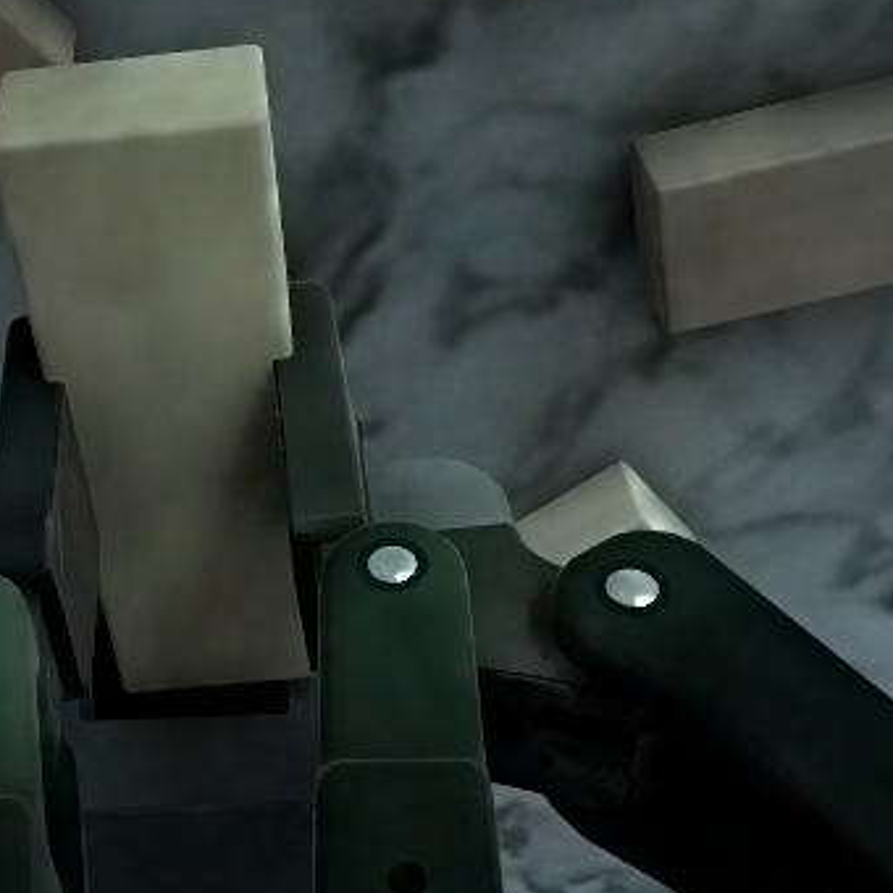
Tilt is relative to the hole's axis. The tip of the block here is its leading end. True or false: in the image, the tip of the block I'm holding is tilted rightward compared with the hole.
True

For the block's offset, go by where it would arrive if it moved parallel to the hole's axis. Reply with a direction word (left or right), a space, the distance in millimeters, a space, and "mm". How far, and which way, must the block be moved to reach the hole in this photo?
left 5 mm
